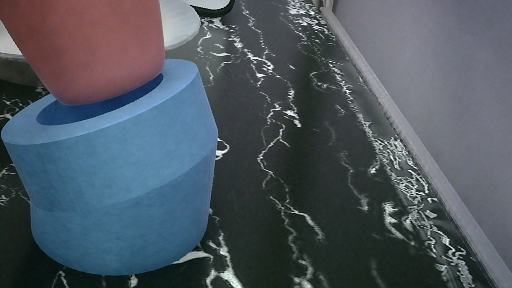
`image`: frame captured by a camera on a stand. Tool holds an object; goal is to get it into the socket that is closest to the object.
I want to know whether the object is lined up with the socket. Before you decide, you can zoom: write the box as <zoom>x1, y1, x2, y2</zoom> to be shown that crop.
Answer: <zoom>0, 0, 260, 260</zoom>
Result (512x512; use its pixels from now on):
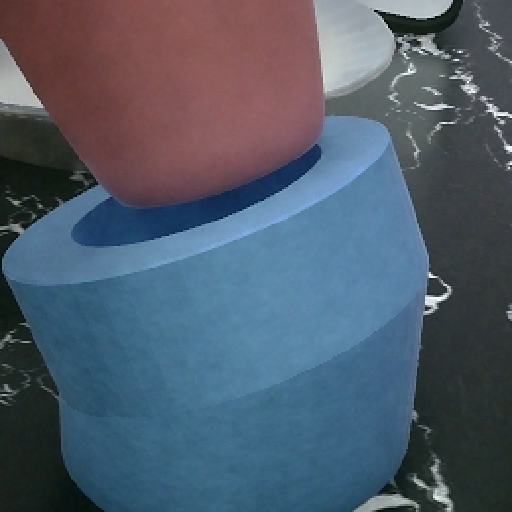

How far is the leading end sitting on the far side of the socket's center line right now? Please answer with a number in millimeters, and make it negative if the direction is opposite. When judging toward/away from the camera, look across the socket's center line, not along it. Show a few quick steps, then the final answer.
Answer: Leading end at [222, 167], socket at [197, 189]
Gap along the axis ≈ 2.4 mm
Pushed straight in, it lands at [226, 176]
Its miss has a component of 2.5 px away from the camera
Scale that way ≈ 1.04 px/mm
Offset = 2.5 / 1.04 = 2.4 mm
Final answer: 2.4

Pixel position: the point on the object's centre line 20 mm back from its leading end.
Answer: [192, 88]

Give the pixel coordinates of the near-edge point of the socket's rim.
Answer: [209, 223]

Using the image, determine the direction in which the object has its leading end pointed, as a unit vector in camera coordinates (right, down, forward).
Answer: [0.26, 0.88, 0.38]

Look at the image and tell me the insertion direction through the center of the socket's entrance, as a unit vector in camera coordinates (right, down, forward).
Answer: [0.26, 0.88, 0.38]

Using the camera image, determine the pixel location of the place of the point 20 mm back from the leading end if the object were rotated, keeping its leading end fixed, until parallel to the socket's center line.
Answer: [192, 88]
